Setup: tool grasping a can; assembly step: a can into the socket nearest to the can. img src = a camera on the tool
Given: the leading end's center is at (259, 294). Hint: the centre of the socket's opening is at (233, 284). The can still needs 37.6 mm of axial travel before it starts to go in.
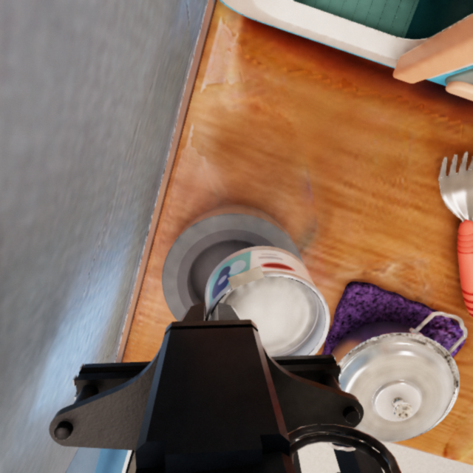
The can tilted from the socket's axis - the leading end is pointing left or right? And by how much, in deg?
5° left
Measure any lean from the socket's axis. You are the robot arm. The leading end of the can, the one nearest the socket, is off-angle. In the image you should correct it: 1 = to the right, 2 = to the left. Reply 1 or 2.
1
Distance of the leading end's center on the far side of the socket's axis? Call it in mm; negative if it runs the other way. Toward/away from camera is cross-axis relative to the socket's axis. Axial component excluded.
-9.5
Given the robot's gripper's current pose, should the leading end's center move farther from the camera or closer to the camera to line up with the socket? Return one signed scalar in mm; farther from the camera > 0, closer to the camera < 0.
9.5
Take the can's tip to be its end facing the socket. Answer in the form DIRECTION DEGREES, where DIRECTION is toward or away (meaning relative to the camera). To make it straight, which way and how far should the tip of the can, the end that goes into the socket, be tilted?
away 7
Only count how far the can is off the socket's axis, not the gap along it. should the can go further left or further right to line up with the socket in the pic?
further left
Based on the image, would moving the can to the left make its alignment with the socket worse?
No
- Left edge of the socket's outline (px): (187, 285)
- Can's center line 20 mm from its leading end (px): (264, 314)
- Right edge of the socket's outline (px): (280, 283)
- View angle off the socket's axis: 24°
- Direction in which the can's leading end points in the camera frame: [-0.08, -0.39, 0.92]
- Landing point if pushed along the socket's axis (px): (256, 271)
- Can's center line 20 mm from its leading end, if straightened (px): (261, 310)
